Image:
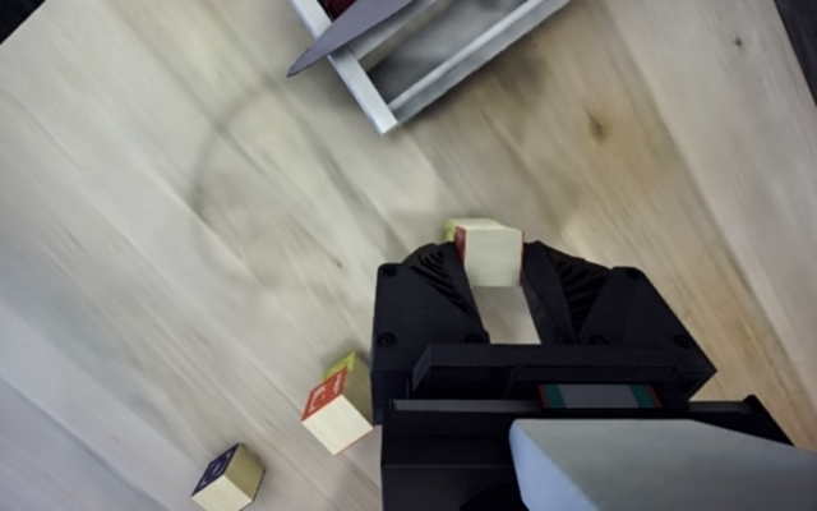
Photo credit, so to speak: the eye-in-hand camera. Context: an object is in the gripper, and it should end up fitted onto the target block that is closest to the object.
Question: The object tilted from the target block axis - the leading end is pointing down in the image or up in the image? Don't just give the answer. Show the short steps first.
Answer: Leading end at (480, 250)
20 mm back along its center line: (488, 255)
If it were straight, that would be at (489, 259)
The difference has a component of 4.0 px up in the image
At about 1.83 px/mm, that's 4.0 / 1.83 = 2.2 mm
Its tail end leans asin(2.2 / 20) = 6° that way, so its leading end points down in the image
Final answer: Down

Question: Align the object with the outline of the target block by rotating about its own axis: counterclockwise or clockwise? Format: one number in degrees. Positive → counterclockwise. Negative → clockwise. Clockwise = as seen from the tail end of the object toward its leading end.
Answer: 1

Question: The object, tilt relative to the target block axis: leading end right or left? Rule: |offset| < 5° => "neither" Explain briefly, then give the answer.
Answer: Leading end at (480, 250)
20 mm back along its center line: (488, 255)
If it were straight, that would be at (489, 259)
The difference has a component of 1.2 px left
At about 1.86 px/mm, that's 1.2 / 1.86 = 0.6 mm
Its tail end leans asin(0.6 / 20) = 2° that way, so its leading end points right
Final answer: neither

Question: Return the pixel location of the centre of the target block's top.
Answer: (477, 249)

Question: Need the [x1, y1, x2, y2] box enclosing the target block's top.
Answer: [451, 225, 504, 273]

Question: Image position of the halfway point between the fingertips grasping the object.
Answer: (485, 239)

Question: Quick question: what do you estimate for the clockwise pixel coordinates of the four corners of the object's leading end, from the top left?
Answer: (455, 225), (507, 226), (504, 275), (453, 274)

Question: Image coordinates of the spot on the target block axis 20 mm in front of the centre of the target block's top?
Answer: (486, 258)

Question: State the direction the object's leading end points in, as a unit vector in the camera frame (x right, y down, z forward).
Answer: [-0.03, -0.14, 0.99]

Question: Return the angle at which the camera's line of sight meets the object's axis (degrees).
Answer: 15

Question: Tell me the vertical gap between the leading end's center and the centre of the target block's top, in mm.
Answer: 3.8

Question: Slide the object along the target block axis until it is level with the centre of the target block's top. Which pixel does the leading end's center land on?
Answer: (478, 249)
